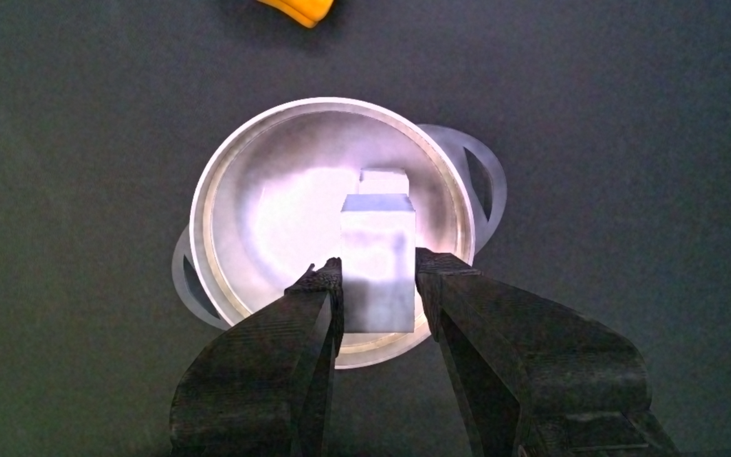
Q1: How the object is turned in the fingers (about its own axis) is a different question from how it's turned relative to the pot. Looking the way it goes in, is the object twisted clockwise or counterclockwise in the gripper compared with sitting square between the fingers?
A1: It's twisted clockwise in the gripper.
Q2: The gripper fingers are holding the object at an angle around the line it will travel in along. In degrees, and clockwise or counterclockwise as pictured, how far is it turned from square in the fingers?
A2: 3 degrees, clockwise
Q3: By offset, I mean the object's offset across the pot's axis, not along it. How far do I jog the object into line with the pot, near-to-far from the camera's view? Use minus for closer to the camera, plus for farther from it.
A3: +7.8 mm
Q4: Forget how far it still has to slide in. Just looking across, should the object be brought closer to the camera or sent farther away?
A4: farther away
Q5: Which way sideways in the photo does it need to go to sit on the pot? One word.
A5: left
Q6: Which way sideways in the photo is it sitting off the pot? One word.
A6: right
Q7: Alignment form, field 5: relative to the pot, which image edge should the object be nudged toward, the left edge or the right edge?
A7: Left edge
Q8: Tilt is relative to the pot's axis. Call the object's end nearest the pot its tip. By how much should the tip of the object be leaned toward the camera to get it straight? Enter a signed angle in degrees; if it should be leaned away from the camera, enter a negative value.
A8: 4°
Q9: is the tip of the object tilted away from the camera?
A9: yes
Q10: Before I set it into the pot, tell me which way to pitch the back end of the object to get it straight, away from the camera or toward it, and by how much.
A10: Away from the camera by 4°
